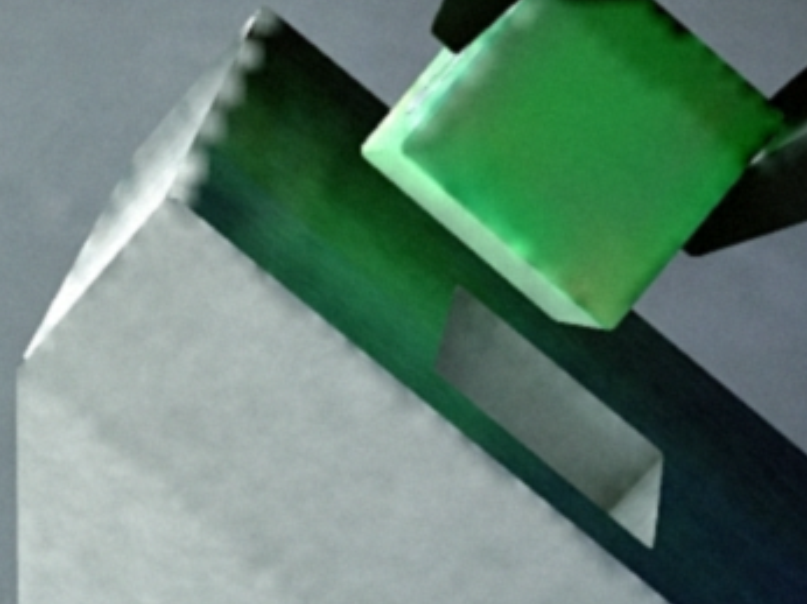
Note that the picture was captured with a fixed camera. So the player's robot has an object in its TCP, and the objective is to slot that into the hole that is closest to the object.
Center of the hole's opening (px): [552, 413]
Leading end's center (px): [480, 240]
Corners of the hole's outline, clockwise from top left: [456, 281], [663, 453], [653, 551], [432, 369]
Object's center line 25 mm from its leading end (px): [642, 45]
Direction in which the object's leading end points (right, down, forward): [-0.64, 0.77, -0.07]
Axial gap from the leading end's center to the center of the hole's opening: 9 mm
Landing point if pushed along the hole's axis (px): [420, 307]
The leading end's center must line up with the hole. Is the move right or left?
Right
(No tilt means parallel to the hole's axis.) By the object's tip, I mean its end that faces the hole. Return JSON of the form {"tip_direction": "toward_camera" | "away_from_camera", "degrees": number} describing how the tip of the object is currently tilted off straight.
{"tip_direction": "toward_camera", "degrees": 21}
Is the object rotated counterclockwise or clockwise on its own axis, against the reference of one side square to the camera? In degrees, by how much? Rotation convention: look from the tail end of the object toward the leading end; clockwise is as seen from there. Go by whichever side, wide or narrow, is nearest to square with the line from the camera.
Counterclockwise, 8°
